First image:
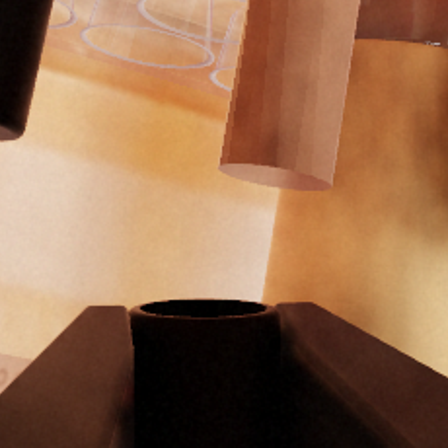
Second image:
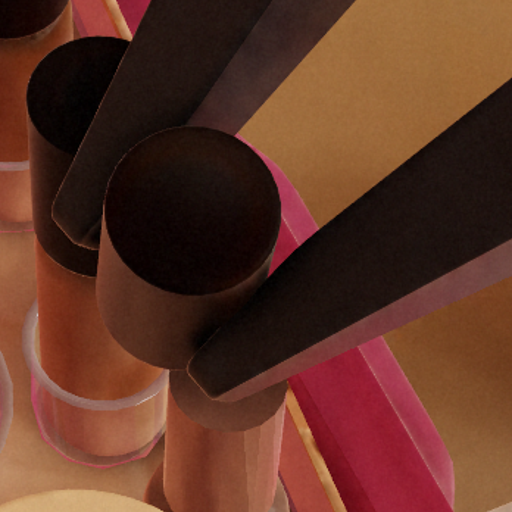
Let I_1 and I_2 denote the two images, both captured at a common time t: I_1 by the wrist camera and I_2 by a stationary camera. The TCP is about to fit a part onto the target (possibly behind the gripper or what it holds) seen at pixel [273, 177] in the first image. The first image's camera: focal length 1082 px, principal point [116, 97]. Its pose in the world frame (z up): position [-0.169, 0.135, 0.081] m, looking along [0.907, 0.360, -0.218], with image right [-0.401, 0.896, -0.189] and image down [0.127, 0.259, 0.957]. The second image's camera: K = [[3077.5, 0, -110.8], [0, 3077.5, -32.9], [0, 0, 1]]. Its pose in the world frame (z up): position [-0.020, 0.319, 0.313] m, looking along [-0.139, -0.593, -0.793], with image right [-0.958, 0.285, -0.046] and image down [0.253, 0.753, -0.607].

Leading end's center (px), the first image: [203, 307]
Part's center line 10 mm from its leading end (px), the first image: [205, 413]
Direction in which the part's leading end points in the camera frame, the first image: [-0.01, -1.00, 0.05]
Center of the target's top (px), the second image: [228, 379]
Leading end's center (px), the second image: [177, 292]
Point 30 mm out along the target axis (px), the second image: [242, 202]
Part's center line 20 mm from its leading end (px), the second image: [188, 225]
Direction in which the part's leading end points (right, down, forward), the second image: [0.04, 0.38, 0.92]
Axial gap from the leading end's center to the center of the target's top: 13.2 mm
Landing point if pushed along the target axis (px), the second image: [173, 367]
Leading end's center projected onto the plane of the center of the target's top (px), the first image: [226, 173]
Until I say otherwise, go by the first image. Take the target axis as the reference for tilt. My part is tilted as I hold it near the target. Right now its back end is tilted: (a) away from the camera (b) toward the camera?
a
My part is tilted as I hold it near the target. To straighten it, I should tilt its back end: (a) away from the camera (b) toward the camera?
b
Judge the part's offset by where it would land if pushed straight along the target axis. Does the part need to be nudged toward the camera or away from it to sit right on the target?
Toward it
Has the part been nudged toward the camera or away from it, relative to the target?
Away from it
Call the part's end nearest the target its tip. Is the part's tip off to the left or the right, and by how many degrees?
The left, 10°
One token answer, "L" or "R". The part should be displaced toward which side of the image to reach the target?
R
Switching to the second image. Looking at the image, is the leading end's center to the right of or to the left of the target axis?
Left
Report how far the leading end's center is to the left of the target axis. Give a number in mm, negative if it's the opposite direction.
5.1
